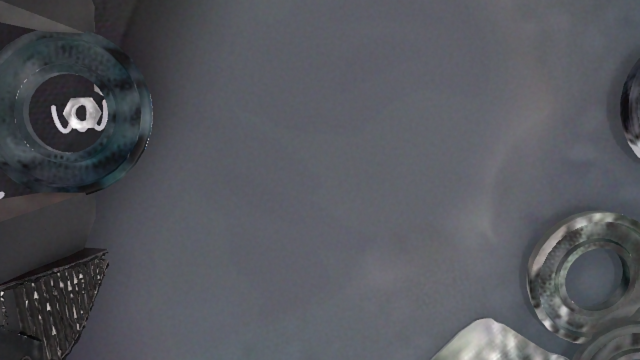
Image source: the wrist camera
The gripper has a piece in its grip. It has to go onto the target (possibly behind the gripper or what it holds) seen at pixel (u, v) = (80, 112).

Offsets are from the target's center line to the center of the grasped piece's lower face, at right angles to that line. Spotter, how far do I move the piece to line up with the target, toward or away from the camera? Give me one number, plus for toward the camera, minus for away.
+1.8 mm
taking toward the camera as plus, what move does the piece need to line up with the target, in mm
+1.8 mm
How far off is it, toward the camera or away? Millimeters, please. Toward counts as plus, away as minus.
-1.8 mm
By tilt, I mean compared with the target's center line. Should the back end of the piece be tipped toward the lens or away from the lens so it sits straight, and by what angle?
Away from the lens, 3°
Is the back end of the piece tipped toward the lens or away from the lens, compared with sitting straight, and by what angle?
Toward the lens, 3°
